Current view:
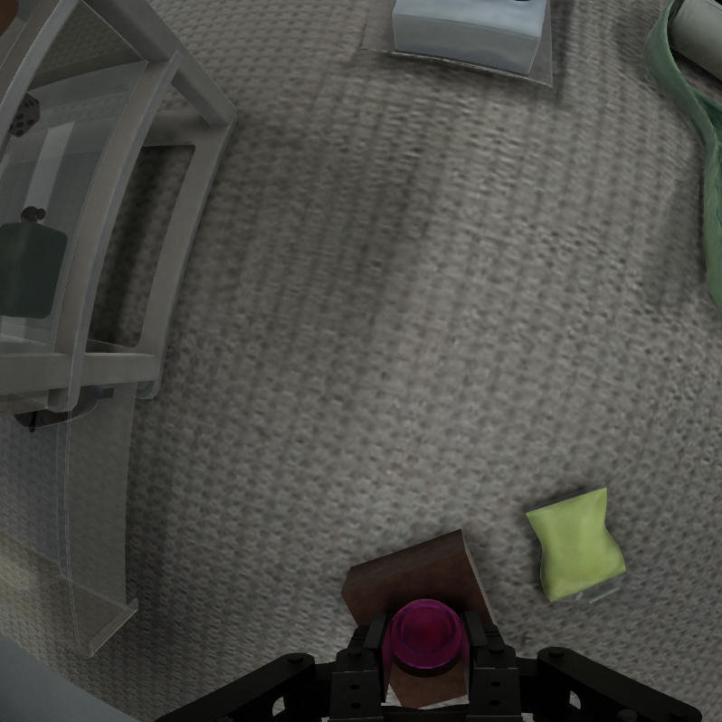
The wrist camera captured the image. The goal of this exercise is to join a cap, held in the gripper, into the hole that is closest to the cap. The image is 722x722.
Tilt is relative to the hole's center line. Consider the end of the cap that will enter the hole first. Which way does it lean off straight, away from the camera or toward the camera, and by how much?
Away from the camera, 9°
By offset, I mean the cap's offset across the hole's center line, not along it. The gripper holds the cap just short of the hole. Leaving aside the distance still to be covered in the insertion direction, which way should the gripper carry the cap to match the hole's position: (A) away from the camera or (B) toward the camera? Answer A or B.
A
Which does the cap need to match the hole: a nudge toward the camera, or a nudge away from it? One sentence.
It needs a nudge away from the camera.
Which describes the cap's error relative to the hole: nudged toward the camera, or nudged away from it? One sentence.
It's nudged toward the camera.
